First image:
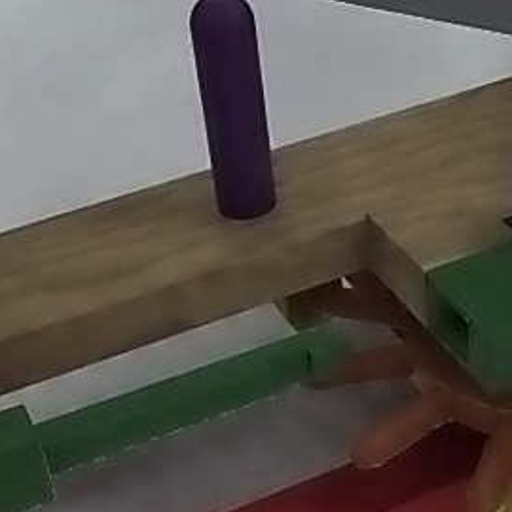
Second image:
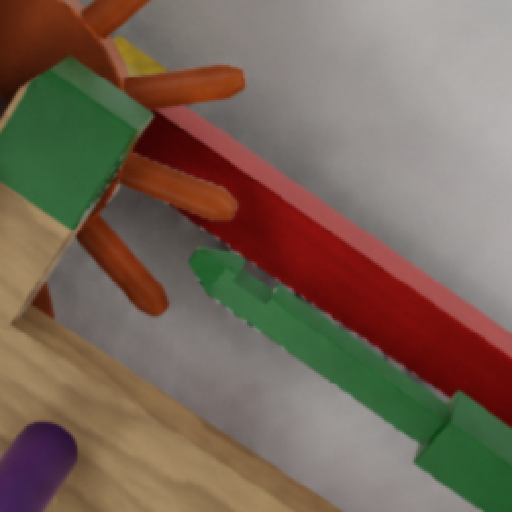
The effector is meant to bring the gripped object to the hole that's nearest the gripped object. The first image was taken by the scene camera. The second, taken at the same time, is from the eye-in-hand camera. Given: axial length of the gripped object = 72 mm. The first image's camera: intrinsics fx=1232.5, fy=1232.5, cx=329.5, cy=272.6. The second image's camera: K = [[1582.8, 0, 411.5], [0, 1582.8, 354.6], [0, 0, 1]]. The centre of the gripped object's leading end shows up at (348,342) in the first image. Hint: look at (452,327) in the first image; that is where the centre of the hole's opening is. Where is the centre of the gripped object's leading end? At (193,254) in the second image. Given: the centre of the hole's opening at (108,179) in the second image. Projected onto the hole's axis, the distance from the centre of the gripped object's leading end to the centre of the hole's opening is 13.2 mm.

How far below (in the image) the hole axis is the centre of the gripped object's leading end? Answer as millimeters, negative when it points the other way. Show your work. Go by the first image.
Leading end at (348,342), hole at (452,327)
Gap along the axis ≈ 13.2 mm
Pushed straight in, it lands at (448,304)
Its miss has a component of 23.5 px up in the image
Scale that way ≈ 8.46 px/mm
Offset = 23.5 / 8.46 = 2.8 mm
Answer: -2.8
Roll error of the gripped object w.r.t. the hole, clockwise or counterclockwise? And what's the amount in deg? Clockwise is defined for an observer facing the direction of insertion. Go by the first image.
9° counterclockwise
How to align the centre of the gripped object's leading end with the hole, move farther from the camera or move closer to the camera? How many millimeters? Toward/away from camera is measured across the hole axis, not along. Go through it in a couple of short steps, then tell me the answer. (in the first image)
The first image: leading end at (348,342), hole at (452,327)
The second image: leading end at (193,254), hole at (108,179)
Let g be the gap along the axis, d the offset away from the first image's camera, and s the offset downward in the first image
s ≈ -2.8 mm
In the first image it looks 11.7 mm out along the axis: 0.92 g + 0.38 d = 11.7
In the second image it looks 1.8 mm across the axis (down is positive): 0.46 d - 0.89 s = 1.8
Solving: g = 13.3 mm, d = -1.5 mm
Answer: 1.5 mm farther
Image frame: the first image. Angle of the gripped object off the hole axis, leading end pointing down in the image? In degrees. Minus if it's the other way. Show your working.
Leading end at (348,342)
30 mm back along its center line: (96,431)
If it were straight, that would be at (99,438)
The difference has a component of 8.1 px up in the image
At about 9.35 px/mm, that's 8.1 / 9.35 = 0.9 mm
Its rear end leans asin(0.9 / 30) = 2° that way, so its leading end points down in the image
Answer: 2
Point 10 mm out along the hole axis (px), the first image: (378,356)
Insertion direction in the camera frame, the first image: [0.89, -0.32, 0.31]
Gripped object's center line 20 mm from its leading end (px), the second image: (328,350)
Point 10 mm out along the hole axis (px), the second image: (178,226)
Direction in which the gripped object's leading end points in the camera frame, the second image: [-0.80, -0.58, -0.15]
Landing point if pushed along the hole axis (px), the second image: (99,191)
